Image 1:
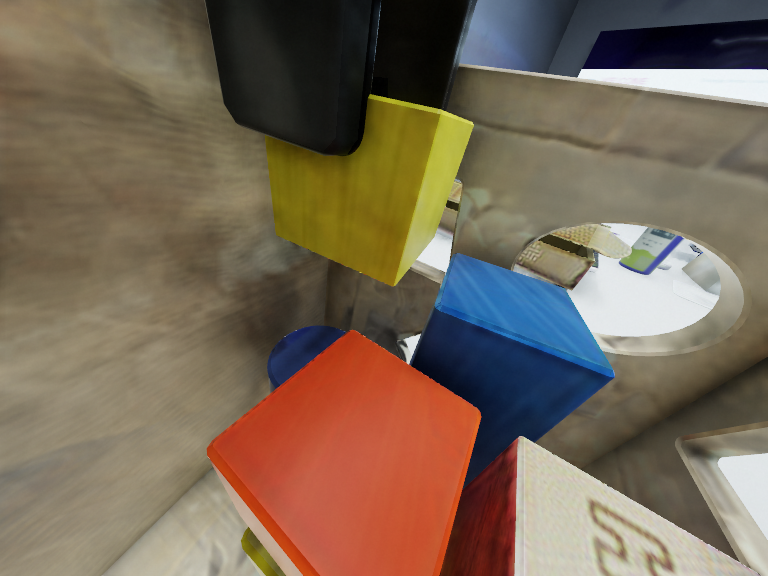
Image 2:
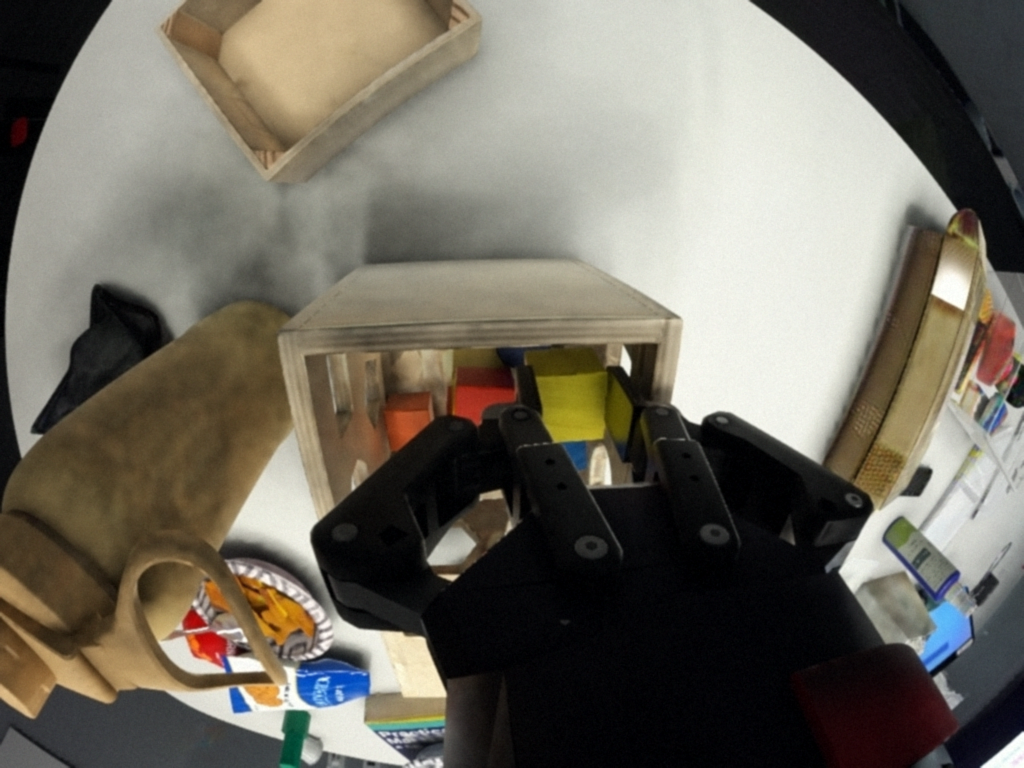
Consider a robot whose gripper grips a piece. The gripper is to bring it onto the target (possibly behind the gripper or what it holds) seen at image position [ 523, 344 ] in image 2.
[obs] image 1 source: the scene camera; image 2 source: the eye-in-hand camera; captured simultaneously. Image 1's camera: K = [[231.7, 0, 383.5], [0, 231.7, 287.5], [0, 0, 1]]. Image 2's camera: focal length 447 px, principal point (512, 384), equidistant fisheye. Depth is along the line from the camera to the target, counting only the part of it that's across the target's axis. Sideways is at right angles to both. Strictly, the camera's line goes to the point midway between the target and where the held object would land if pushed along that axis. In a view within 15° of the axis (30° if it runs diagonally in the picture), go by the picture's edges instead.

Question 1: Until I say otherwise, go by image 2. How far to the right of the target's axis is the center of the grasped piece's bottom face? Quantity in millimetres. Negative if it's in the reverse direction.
7.6
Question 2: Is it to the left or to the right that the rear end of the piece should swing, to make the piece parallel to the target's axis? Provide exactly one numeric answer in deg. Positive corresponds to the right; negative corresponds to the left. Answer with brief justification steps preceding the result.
Leading end at (558, 379)
20 mm back along its center line: (565, 400)
If it were straight, that would be at (569, 399)
The difference has a component of 3.6 px to the left
At about 2.52 px/mm, that's 3.6 / 2.52 = 1.4 mm
Its rear end leans asin(1.4 / 20) = 4° that way, so its leading end points to the right
Answer: 4
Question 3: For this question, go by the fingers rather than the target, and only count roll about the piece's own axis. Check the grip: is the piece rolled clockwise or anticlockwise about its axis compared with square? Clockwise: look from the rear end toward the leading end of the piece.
anticlockwise
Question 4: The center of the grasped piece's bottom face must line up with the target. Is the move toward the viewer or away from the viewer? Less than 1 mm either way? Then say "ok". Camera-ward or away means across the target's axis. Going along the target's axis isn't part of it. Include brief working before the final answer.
Image 2: leading end at (558, 379), target at (523, 344)
Image 1: leading end at (364, 237), target at (318, 355)
Let g be the gap along the axis, d the offset away from image 2's camera, and s the offset to the right in image 2
s ≈ 7.6 mm
In image 2 it looks 20.3 mm out along the axis: 0.35 g + 0.94 d - 0.05 s = 20.3
In image 1 it looks 28.5 mm out along the axis: 0.63 g - 0.17 d + 0.76 s = 28.5
Solving: g = 38.2 mm, d = 7.8 mm
Answer: toward
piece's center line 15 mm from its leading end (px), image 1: (374, 173)
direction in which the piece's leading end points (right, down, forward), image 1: [-0.18, 0.78, 0.60]
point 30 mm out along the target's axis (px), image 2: (532, 365)
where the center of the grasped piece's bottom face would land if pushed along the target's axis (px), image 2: (543, 350)
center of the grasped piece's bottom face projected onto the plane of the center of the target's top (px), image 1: (348, 342)
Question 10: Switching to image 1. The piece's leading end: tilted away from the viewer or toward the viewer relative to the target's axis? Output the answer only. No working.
away
